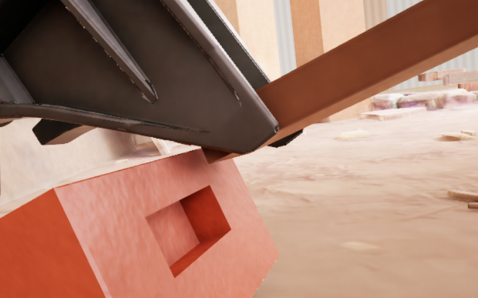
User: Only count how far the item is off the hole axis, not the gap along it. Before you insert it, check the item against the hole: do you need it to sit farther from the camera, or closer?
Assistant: Closer

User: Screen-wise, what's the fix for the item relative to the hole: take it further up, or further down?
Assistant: Take it further down on the screen.
